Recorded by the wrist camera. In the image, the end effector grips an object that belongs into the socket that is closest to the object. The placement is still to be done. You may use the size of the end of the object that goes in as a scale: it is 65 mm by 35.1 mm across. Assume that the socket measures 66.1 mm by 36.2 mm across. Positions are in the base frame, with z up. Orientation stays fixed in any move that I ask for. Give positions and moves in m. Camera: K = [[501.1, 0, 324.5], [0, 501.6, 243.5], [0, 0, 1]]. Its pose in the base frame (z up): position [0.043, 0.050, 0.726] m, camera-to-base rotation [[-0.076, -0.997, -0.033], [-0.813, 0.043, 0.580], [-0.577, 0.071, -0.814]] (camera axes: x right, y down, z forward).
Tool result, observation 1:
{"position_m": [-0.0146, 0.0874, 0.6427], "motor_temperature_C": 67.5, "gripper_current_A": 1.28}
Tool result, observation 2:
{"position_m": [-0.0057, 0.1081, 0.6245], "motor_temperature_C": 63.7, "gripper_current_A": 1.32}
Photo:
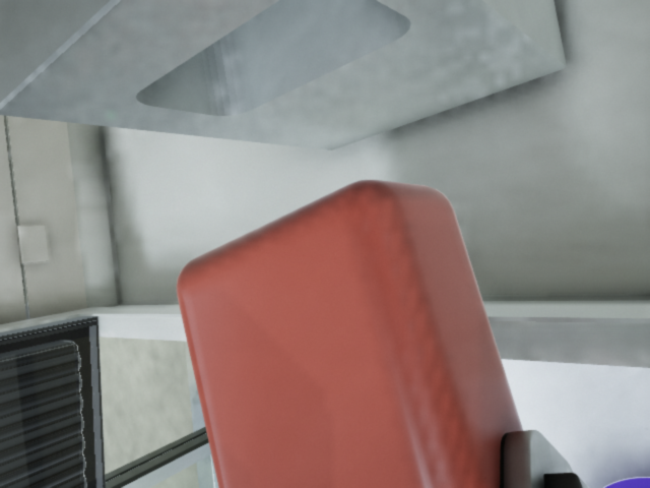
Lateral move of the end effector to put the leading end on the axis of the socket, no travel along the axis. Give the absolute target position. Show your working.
Now at [-0.0057, 0.1081, 0.6245]
Move by [-0.0003, 0.0023, -0.0006]
x: -0.0057 - 0.0003 = -0.0060
y: 0.1081 + 0.0023 = 0.1104
z: 0.6245 - 0.0006 = 0.6239
Answer: [-0.0060, 0.1104, 0.6239]
